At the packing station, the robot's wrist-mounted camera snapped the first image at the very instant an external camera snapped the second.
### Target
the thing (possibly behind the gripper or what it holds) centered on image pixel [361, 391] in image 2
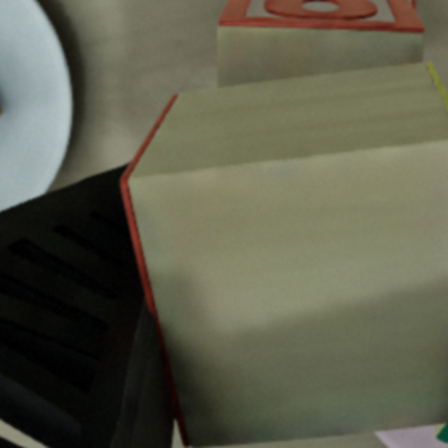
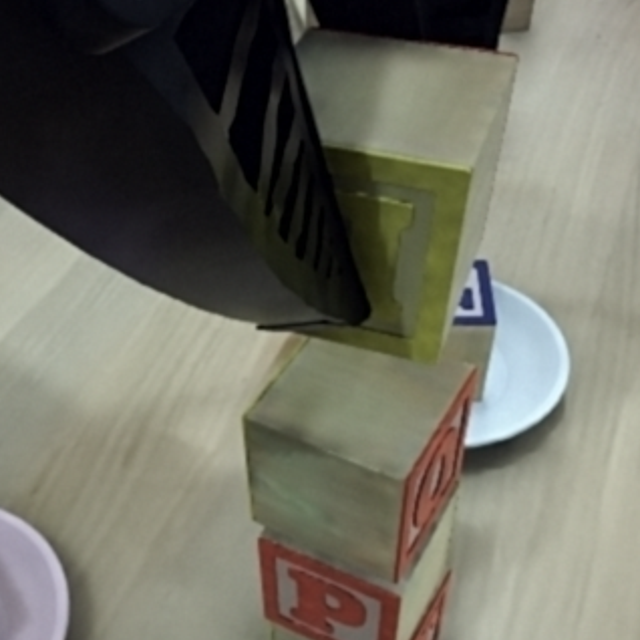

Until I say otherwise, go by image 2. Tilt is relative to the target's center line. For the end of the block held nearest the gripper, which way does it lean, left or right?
right
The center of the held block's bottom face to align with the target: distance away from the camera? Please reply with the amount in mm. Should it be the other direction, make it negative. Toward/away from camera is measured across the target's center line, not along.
-0.3
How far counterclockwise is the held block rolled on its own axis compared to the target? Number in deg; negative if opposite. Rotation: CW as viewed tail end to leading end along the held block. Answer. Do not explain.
10
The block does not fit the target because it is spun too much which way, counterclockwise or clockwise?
counterclockwise
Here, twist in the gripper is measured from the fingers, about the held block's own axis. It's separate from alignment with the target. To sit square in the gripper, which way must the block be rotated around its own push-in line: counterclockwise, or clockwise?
It must be rotated clockwise, by 7 degrees.
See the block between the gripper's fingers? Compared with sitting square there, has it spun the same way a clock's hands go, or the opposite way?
It has spun the opposite way to a clock's hands, by 7°.
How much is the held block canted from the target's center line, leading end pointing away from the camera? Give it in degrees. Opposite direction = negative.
0
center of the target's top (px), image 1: (317, 126)
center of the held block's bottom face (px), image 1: (317, 193)
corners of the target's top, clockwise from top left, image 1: (216, 19), (426, 27), (410, 225), (216, 219)
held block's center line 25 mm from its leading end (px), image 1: (314, 290)
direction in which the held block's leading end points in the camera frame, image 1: [0.00, -0.35, 0.94]
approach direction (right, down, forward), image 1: [-0.02, -0.37, 0.93]
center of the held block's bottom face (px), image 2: (363, 279)
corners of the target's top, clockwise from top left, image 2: (322, 314), (480, 366), (409, 483), (239, 416)
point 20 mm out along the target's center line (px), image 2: (366, 296)
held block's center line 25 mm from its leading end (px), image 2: (377, 119)
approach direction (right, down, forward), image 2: [0.06, 0.66, 0.75]
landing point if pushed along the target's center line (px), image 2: (358, 389)
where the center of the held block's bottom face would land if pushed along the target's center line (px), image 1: (316, 130)
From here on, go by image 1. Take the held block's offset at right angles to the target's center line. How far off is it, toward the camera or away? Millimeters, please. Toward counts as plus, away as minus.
-0.6 mm
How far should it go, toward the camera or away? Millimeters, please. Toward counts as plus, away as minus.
+0.6 mm
